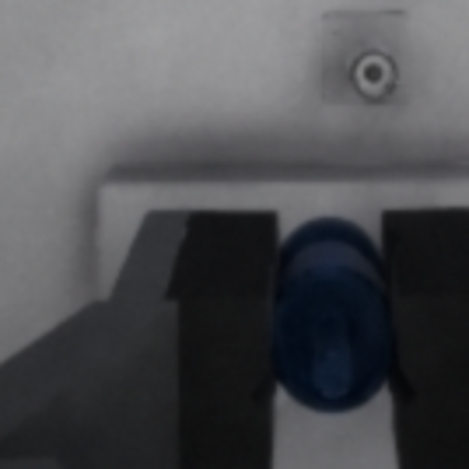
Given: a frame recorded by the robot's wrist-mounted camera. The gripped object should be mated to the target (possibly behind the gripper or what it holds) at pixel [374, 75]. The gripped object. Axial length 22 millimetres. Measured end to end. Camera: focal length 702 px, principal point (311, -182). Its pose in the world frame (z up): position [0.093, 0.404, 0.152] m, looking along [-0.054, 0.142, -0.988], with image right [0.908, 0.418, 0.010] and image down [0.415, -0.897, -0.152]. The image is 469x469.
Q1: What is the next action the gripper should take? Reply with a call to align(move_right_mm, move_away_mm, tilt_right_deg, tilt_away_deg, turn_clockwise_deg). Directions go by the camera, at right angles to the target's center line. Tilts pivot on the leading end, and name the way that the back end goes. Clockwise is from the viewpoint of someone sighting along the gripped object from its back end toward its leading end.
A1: align(12.9, -14.4, 0, 6, 0)
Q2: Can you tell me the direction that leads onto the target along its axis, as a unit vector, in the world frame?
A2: [0.00, 0.00, -1.00]
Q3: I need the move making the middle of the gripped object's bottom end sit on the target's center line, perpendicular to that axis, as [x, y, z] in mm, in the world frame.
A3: [1.5, 19.3, 0.0]
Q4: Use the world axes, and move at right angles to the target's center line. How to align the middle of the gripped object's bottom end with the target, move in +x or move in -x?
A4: +x
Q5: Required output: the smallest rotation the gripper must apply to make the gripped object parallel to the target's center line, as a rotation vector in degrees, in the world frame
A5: [4, 3, 0]
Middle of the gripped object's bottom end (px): (328, 280)
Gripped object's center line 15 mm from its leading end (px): (330, 338)
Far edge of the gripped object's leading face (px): (342, 346)
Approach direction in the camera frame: [-0.01, 0.15, 0.99]
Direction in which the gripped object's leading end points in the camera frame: [0.01, 0.24, 0.97]
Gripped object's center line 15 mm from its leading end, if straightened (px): (333, 354)
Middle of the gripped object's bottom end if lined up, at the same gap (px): (402, 134)
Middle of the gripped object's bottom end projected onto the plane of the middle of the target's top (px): (321, 177)
